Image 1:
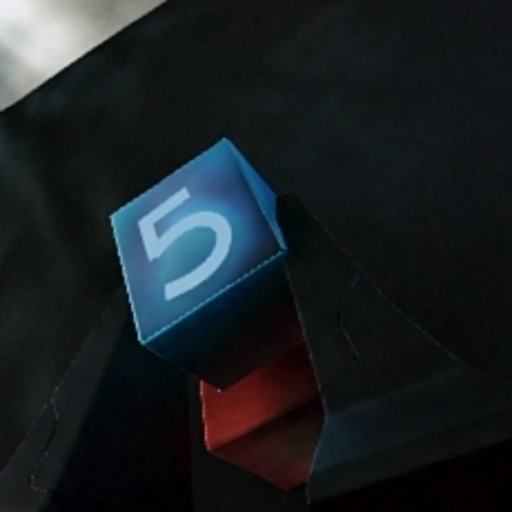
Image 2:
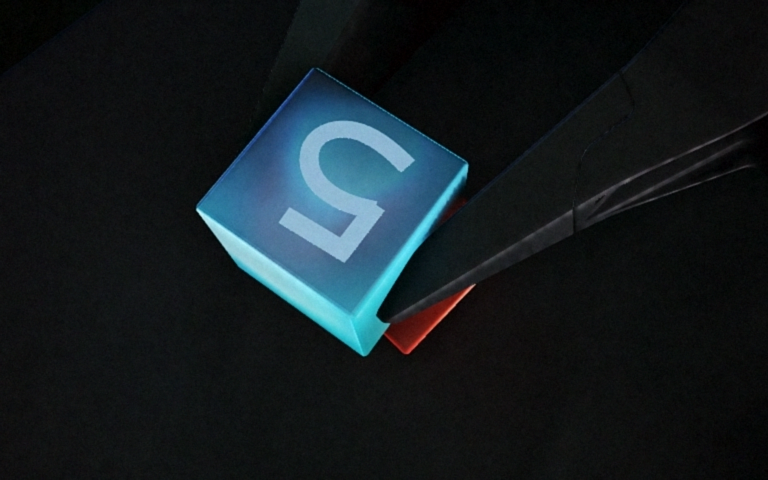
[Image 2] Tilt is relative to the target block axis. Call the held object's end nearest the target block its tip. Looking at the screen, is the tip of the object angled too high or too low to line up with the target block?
Too low
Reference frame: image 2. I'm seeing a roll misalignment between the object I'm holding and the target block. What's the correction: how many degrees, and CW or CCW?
9° CW
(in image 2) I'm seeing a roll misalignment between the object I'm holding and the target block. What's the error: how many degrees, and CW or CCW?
9° CCW
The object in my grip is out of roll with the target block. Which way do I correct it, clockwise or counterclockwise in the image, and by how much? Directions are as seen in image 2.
Clockwise, by 9°.
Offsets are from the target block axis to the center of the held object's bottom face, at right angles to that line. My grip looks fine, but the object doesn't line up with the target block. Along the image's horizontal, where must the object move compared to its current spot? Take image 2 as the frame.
To the right of it.
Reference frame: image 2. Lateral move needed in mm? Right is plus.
10.4 mm
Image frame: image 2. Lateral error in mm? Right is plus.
-10.4 mm
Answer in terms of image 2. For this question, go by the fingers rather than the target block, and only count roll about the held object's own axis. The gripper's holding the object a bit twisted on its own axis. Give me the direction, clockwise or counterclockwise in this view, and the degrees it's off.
Counterclockwise, 11°
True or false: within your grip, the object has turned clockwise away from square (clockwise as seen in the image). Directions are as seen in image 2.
False
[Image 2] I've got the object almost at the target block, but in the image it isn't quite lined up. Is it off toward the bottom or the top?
bottom
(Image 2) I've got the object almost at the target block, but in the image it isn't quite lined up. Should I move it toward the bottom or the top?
top
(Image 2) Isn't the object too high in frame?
No
